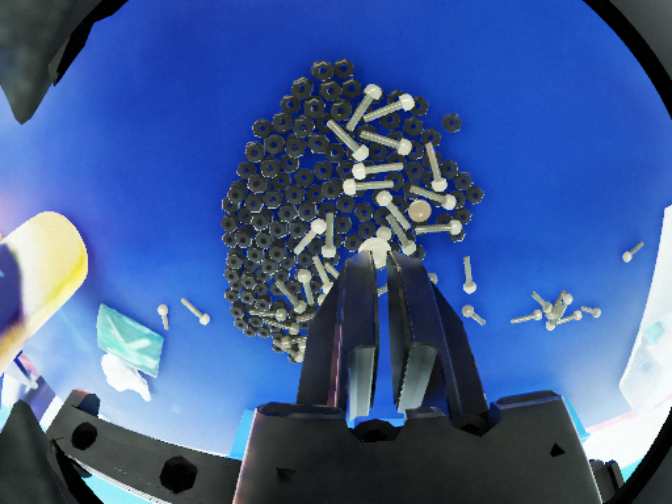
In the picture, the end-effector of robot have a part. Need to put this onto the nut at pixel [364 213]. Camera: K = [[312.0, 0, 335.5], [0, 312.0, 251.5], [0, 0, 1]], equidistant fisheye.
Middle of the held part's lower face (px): (374, 252)
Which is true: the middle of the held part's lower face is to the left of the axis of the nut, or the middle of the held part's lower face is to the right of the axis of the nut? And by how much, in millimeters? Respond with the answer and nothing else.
Right, 2.1 mm
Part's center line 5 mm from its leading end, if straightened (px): (375, 259)
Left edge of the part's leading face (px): (358, 254)
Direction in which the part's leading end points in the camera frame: [0.05, -0.46, 0.89]
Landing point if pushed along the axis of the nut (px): (370, 223)
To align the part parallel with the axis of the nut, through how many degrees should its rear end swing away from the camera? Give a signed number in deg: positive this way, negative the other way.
1
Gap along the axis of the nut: 26.3 mm
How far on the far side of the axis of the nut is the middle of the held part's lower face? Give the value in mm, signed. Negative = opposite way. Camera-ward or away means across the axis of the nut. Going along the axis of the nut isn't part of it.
5.1
